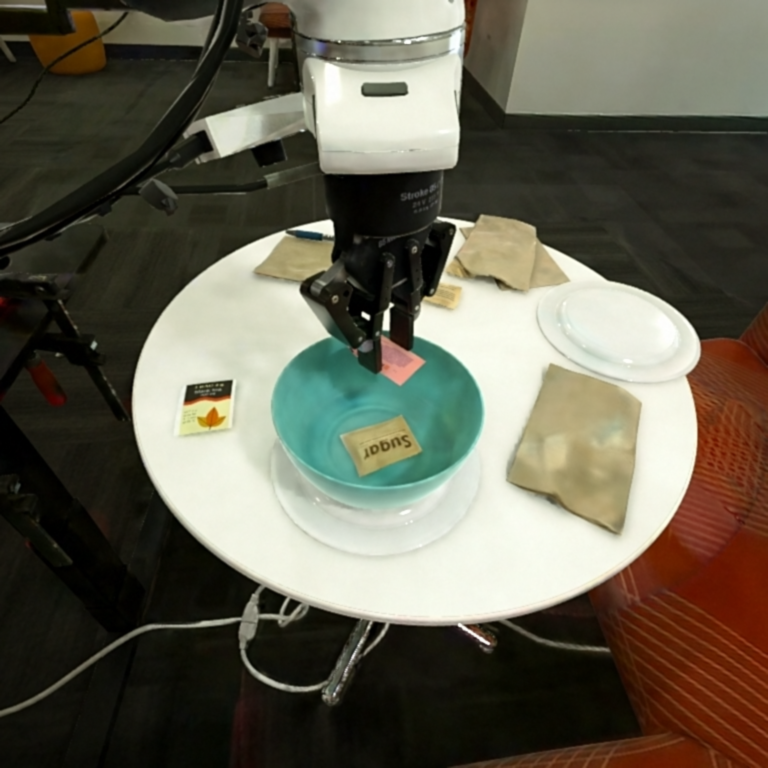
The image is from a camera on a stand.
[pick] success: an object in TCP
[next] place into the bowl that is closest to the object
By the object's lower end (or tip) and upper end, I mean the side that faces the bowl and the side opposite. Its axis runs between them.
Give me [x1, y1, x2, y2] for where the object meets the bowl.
[210, 180, 610, 580]
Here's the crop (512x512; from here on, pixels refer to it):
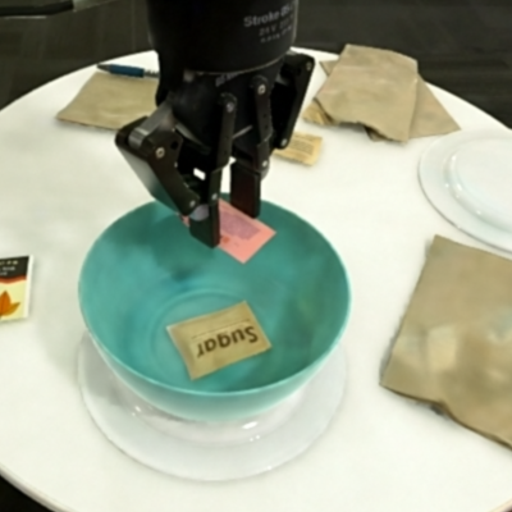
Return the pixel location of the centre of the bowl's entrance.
[215, 278]
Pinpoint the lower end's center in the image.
[226, 230]
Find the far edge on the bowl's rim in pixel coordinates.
[220, 192]
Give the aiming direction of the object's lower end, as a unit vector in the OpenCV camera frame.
[-0.03, 0.69, 0.72]
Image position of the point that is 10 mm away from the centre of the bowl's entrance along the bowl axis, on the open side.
[216, 267]
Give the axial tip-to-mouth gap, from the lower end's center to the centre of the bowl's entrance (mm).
10 mm
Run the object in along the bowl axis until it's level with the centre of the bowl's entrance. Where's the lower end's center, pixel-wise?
[225, 241]
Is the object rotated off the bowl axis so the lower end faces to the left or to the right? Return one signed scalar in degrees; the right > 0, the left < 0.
0
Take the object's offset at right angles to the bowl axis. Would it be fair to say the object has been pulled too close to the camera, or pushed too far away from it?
pushed
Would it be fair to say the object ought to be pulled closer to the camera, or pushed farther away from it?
pulled
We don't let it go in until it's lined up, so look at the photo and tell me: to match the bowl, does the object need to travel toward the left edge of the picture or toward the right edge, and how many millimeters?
Toward the left edge, 5 mm
